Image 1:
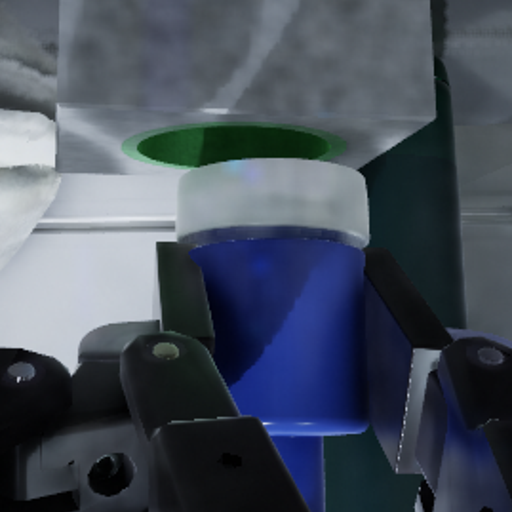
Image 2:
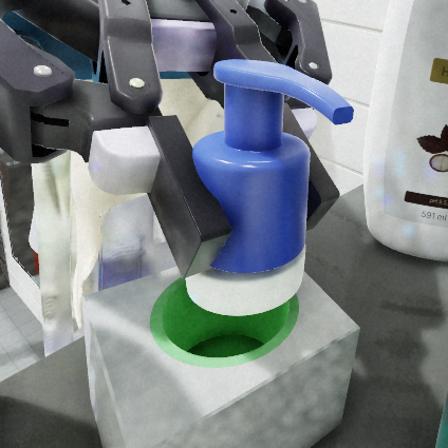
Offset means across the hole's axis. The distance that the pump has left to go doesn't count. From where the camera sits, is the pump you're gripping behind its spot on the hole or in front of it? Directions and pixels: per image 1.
In front
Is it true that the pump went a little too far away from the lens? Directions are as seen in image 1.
No
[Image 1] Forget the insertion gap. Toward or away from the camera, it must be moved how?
Away from the camera
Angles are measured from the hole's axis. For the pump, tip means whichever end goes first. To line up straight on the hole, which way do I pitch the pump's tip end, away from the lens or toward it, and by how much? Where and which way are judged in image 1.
Toward the lens, 4°
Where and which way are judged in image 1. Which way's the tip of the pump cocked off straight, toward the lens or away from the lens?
Away
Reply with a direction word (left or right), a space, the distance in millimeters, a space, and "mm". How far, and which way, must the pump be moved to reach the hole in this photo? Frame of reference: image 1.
left 6.5 mm
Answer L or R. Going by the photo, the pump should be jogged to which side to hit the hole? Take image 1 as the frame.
L
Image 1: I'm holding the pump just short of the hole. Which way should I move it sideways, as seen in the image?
Left.
